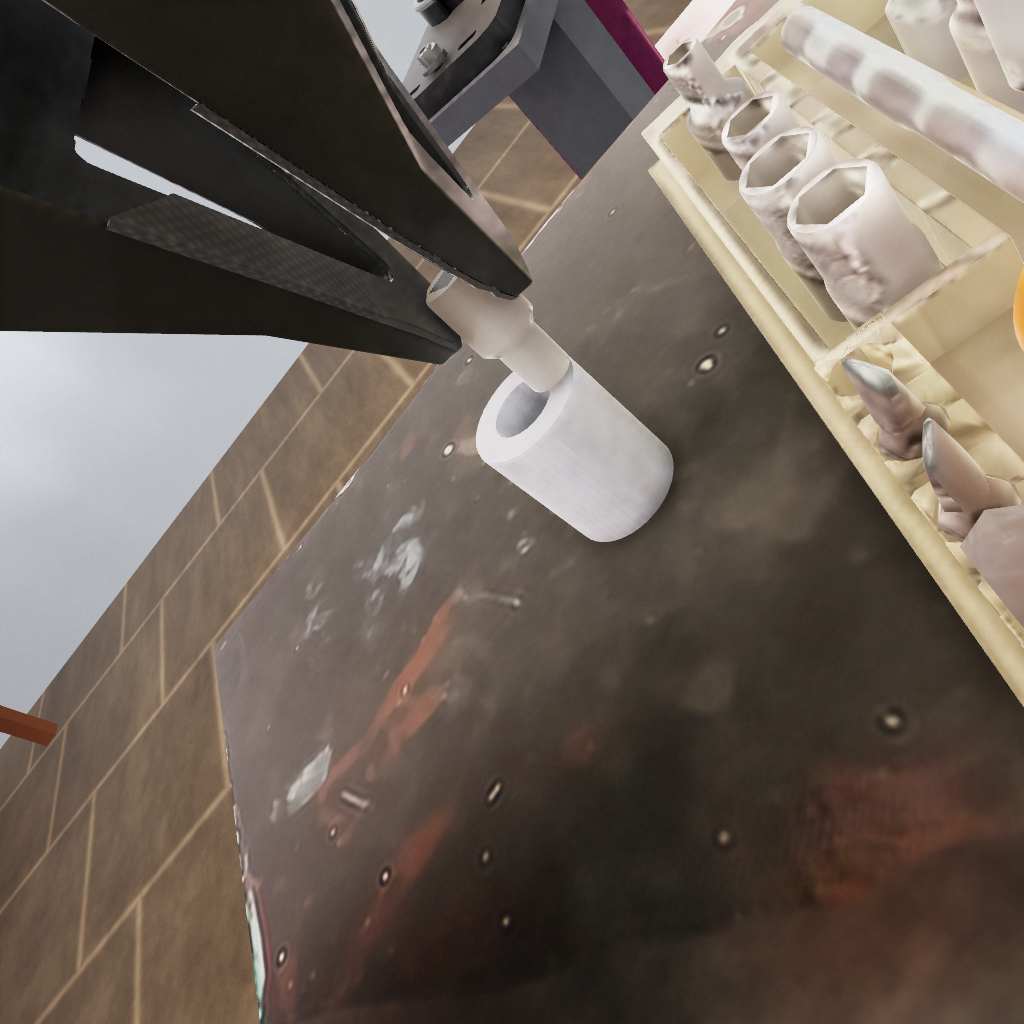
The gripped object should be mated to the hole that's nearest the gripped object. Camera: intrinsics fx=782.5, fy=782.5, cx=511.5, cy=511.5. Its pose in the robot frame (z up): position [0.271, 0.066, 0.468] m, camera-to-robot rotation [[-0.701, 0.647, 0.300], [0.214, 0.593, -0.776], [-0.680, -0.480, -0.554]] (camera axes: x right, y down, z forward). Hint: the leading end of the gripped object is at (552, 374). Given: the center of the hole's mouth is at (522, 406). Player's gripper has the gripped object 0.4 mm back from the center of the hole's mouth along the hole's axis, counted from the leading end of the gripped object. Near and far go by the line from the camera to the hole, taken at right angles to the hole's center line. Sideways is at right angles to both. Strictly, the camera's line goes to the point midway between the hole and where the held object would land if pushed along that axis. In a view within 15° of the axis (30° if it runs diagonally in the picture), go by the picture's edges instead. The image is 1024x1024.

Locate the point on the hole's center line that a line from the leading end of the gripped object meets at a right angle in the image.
(520, 404)
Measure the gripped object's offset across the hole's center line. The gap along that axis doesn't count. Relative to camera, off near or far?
Near
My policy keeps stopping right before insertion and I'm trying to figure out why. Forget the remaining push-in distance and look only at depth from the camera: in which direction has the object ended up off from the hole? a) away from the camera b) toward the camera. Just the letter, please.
b
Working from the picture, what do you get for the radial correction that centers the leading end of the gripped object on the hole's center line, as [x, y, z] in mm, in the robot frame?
[7.7, -0.1, 0.0]
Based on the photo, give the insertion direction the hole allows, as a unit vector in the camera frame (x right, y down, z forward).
[0.68, 0.48, 0.55]
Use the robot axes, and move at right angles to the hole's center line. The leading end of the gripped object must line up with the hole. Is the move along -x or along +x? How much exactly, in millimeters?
+x, 7.7 mm
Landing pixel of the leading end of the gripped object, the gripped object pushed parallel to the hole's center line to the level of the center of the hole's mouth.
(554, 375)
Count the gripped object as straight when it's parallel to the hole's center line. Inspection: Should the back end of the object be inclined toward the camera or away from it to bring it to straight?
The back end should be inclined 6° toward the camera.
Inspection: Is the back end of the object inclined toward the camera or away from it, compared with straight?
The back end is inclined 6° away from the camera.
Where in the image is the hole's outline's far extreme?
(509, 393)
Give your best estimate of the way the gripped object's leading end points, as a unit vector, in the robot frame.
[0.01, 0.11, -0.99]
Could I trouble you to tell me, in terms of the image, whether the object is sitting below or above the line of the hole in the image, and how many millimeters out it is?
Above, 7.5 mm
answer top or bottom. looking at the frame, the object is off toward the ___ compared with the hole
top
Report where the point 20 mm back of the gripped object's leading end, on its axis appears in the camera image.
(470, 296)
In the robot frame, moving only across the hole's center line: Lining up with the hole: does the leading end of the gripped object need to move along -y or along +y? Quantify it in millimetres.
-y, 0.1 mm
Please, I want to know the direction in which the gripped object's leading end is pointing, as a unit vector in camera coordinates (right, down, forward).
[0.69, 0.55, 0.47]
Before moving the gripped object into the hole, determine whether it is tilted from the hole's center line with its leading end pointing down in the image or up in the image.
down
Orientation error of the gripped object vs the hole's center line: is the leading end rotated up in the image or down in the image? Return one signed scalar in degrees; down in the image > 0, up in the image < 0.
+2
